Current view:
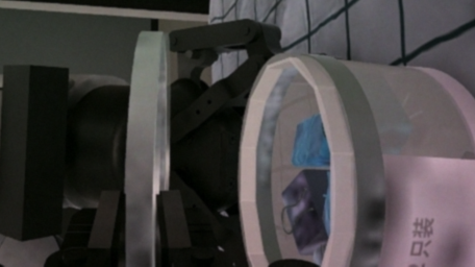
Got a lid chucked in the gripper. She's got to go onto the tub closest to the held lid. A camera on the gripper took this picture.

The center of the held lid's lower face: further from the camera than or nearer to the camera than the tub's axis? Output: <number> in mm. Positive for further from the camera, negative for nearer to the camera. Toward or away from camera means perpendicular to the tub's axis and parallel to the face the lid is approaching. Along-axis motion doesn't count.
-7.2
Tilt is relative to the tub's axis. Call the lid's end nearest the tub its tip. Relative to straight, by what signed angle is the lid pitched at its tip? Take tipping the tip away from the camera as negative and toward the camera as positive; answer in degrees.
+12°
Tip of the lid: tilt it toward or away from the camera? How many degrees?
Away, 12°
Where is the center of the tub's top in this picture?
[276, 179]
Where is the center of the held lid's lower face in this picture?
[165, 175]
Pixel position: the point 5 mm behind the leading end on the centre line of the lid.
[151, 175]
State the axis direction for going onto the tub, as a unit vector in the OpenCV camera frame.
[0.98, 0.05, 0.17]
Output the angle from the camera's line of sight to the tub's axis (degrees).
69
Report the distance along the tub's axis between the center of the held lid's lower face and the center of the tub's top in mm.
44.6 mm
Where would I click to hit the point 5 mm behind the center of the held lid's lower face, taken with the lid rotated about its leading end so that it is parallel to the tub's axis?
[151, 175]
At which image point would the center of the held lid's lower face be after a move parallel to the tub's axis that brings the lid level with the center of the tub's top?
[283, 178]
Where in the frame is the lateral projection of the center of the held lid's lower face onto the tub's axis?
[162, 176]
